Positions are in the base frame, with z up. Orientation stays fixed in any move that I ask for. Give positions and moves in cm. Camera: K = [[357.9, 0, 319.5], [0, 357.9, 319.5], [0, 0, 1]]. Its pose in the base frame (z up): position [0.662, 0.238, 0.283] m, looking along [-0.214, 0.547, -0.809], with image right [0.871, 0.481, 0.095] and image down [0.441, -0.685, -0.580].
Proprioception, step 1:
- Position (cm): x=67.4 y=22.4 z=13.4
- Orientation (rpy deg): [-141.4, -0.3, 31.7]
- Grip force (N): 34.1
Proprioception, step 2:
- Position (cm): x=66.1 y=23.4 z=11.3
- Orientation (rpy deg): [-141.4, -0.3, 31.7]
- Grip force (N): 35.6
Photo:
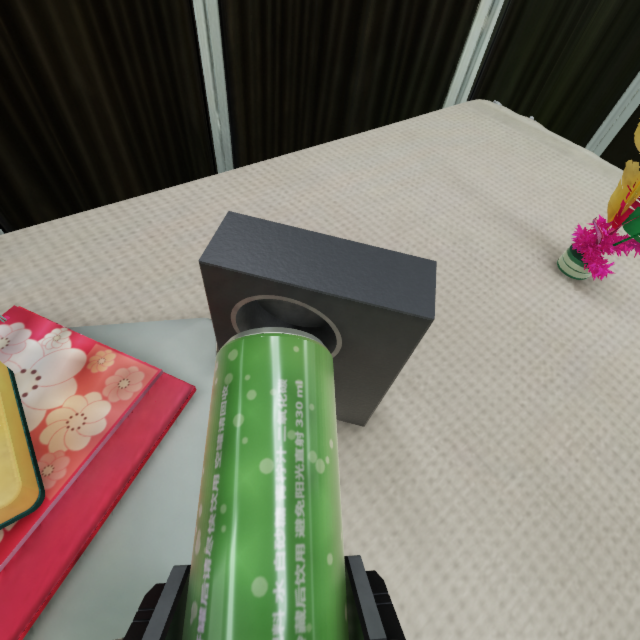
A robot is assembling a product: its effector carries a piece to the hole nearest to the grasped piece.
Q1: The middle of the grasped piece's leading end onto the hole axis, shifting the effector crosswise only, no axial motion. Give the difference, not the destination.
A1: x=-0.1 y=0.0 z=-1.9
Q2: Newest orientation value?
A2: [-141.4, -0.3, 31.7]
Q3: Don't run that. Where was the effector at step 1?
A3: x=67.4 y=22.4 z=13.4
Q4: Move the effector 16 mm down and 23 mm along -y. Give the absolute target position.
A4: x=66.1 y=21.1 z=9.7
